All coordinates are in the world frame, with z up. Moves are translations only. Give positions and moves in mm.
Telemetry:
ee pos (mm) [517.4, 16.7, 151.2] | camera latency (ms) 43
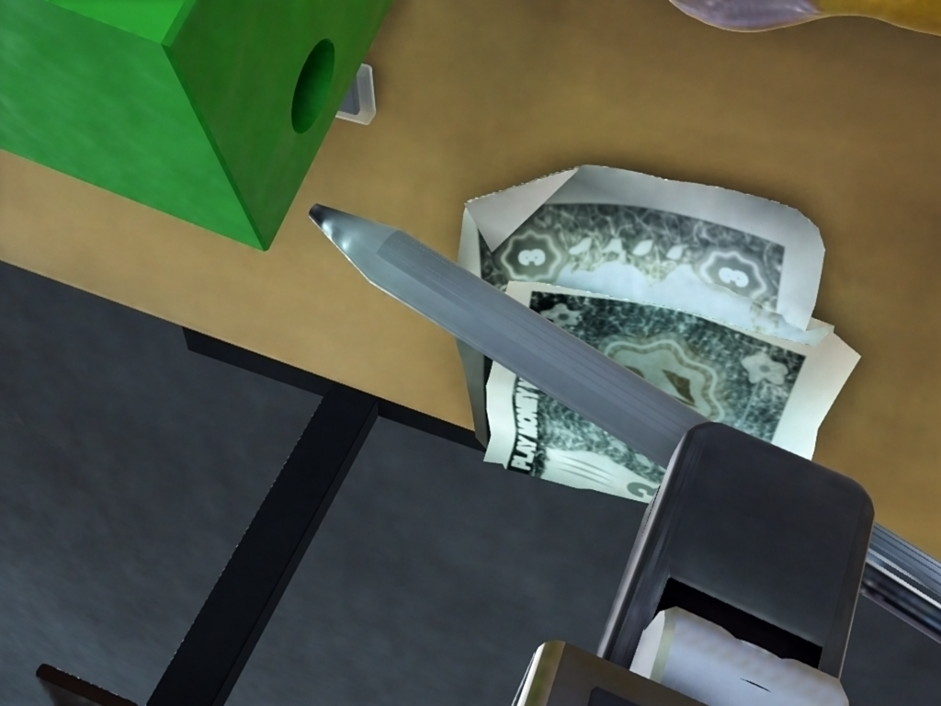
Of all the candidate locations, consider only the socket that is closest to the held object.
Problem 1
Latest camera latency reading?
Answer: 43 ms

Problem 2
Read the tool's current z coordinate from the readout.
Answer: 151.2

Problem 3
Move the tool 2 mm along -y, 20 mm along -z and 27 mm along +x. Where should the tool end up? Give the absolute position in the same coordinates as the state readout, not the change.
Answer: [544.4, 14.7, 131.2]
